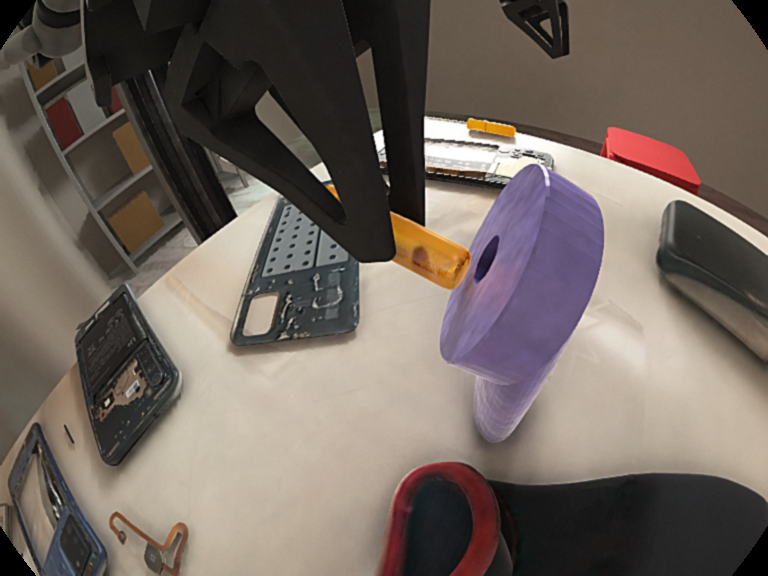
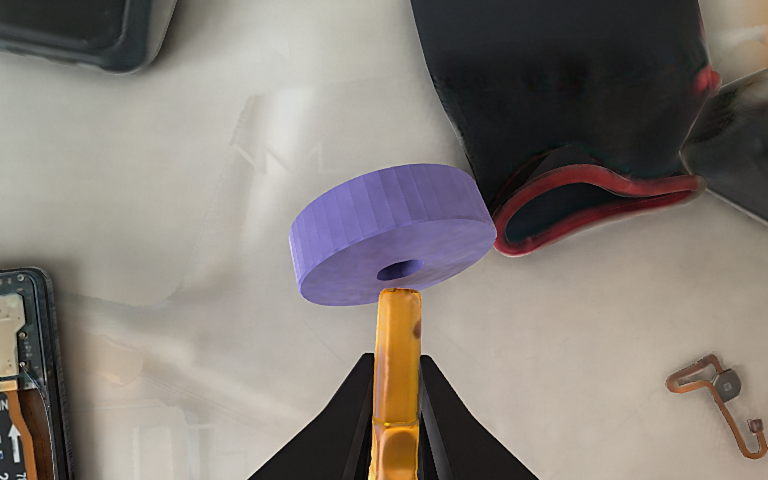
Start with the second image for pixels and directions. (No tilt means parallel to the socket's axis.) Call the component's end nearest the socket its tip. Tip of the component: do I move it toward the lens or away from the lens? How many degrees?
Away from the lens, 14°
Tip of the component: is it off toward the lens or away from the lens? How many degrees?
Toward the lens, 14°
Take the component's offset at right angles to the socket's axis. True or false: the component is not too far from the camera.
False
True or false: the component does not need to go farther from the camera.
True
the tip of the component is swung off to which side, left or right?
right
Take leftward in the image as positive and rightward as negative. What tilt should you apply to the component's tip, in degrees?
19°
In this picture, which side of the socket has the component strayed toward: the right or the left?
It has strayed toward the left.
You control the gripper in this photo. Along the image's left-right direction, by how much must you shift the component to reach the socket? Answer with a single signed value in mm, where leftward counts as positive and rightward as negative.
-1.3 mm
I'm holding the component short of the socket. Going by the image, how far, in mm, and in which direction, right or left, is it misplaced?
1.3 mm, left
